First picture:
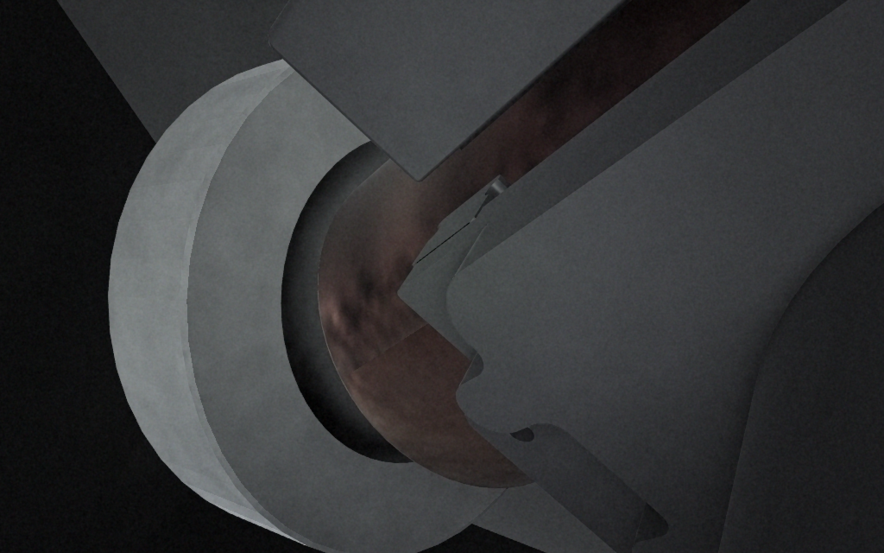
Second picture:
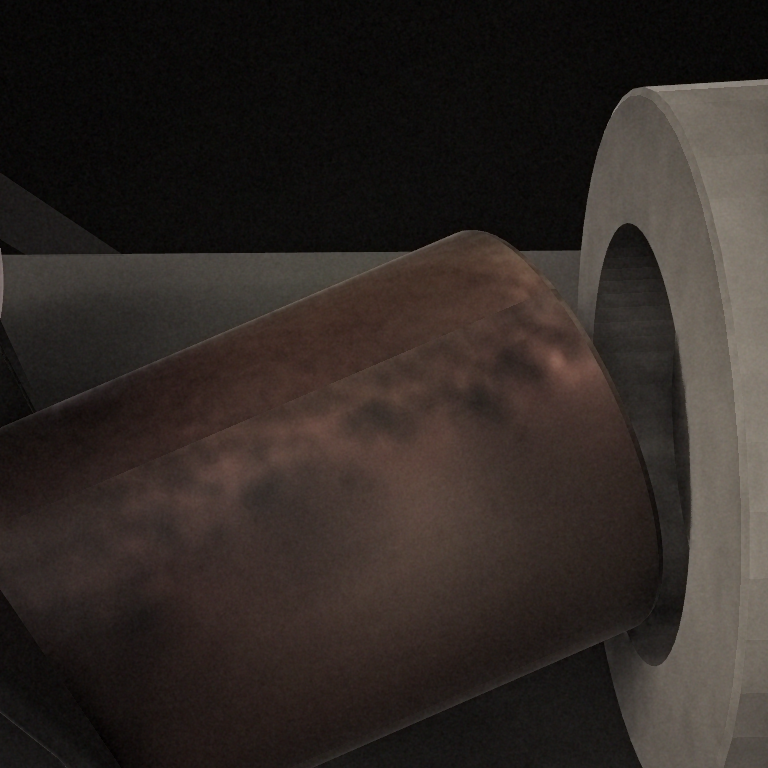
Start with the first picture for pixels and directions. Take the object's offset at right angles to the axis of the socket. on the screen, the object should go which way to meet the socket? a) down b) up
b
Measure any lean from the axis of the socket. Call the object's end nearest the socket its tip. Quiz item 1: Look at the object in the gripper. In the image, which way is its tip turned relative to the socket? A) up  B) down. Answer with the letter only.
B
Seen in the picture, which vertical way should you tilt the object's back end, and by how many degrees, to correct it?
Down, 22°
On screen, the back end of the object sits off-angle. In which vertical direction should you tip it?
Down
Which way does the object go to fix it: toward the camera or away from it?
Toward the camera, 1.3 mm.
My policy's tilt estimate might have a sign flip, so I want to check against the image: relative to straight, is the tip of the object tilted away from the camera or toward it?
The tip is tilted away from the camera.
